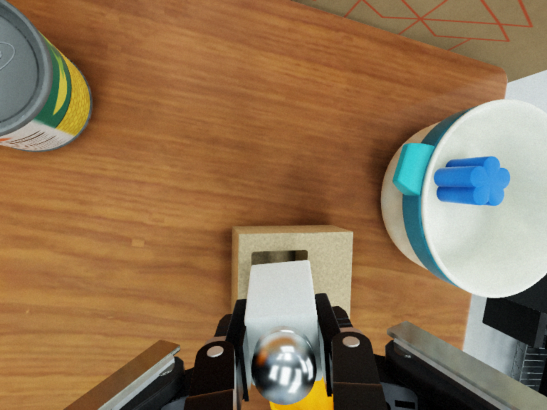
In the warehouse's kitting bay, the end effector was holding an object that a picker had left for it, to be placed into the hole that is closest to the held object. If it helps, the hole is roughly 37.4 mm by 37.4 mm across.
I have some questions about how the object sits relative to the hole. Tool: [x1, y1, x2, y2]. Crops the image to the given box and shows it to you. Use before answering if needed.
[200, 140, 470, 410]
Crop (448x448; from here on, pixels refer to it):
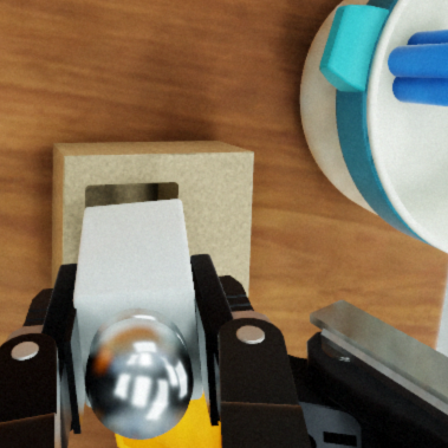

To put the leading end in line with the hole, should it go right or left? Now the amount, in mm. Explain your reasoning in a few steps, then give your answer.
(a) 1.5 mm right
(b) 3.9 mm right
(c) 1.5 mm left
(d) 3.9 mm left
Leading end at [137, 249], hole at [132, 231]
Gap along the axis ≈ 12.4 mm
Pushed straight in, it lands at [128, 237]
Its miss has a component of 3.7 px left
Scale that way ≈ 2.5 px/mm
Offset = 3.7 / 2.5 = 1.5 mm
=> a

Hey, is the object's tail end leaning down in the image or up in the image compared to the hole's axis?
Down

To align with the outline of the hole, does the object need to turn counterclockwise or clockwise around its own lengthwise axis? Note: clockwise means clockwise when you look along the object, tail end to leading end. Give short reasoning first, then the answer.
Across its leading end, its midline runs from [89, 253] to [185, 244]
Matched to the hole, that would run from [88, 247] to [185, 250]
So it's rolled about 7° counterclockwise
=> Clockwise

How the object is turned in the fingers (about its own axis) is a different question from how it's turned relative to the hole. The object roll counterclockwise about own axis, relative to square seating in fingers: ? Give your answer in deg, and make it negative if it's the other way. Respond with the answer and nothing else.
1

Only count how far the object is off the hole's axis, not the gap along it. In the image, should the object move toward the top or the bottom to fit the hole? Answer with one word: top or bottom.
top

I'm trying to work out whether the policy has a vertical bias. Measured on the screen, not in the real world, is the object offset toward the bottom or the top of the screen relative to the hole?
Bottom

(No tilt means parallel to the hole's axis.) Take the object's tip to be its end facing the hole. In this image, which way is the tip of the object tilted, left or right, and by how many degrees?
Right, 16 degrees
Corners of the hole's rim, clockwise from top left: [85, 185], [178, 181], [176, 274], [83, 282]
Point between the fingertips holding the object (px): [137, 293]
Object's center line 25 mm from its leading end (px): [137, 280]
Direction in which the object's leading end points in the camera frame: [0.03, -0.11, 0.99]
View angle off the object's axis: 22 deg
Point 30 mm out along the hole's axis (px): [156, 259]
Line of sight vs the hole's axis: 24 deg
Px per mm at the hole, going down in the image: 2.5
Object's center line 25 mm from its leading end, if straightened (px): [159, 276]
